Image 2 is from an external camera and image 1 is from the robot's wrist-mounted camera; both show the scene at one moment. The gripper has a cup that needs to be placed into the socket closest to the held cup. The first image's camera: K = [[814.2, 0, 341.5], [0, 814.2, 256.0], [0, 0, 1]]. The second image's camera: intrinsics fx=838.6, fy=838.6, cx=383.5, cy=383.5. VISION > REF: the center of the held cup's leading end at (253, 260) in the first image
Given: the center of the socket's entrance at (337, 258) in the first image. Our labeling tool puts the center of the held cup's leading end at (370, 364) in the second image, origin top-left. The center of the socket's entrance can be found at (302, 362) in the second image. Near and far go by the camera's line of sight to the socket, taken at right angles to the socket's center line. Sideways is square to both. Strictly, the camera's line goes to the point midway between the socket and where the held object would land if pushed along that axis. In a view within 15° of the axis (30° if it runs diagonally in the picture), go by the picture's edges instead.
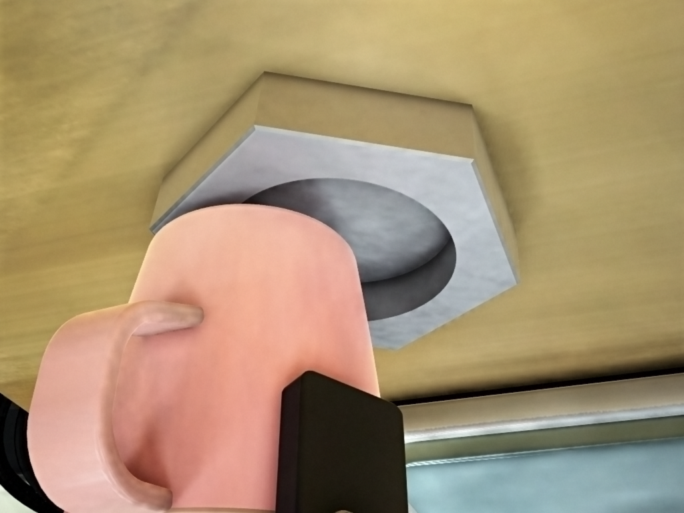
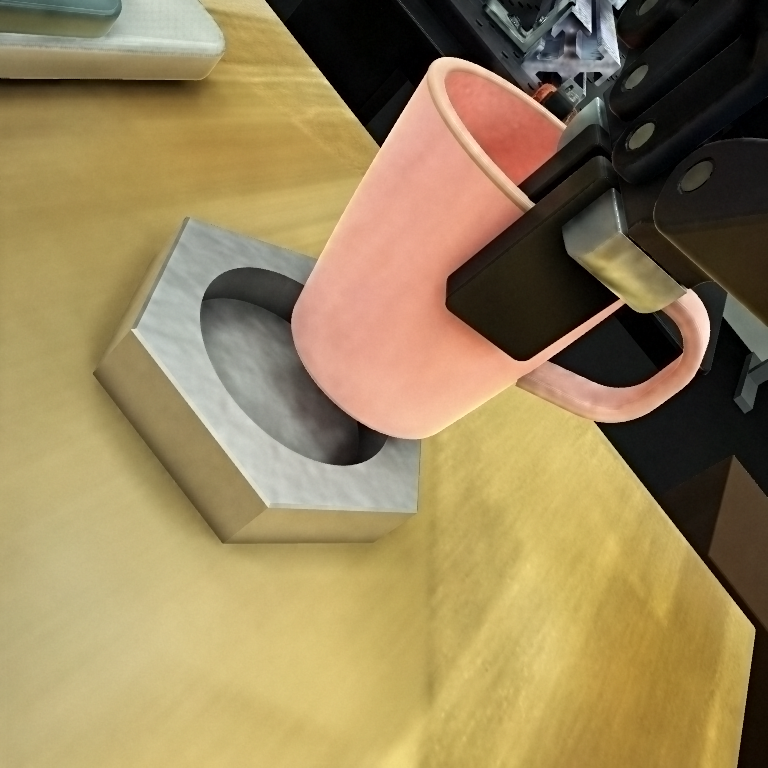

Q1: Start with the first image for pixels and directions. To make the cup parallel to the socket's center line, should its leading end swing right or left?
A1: right

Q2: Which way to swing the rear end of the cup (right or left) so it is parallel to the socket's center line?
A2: left

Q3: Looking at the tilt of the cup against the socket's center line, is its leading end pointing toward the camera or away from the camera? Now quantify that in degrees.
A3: toward, 4°

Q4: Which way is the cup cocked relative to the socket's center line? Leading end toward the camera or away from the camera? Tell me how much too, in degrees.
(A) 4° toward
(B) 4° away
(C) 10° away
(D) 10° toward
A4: A

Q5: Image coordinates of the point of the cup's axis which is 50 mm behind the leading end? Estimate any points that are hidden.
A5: (237, 476)

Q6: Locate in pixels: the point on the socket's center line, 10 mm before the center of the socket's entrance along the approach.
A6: (334, 293)

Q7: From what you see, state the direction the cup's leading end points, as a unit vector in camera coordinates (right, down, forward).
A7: [0.01, -0.85, 0.53]

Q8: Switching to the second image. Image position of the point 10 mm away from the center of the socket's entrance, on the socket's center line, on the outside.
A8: (329, 337)

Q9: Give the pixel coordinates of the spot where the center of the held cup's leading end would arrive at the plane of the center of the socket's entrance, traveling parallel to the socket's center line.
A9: (360, 372)

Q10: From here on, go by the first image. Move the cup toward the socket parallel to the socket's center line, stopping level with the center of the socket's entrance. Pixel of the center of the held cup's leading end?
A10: (255, 247)

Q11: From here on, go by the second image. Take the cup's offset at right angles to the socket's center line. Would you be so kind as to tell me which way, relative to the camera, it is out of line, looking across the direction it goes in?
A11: Away from the camera

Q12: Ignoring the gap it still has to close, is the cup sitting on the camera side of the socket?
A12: No
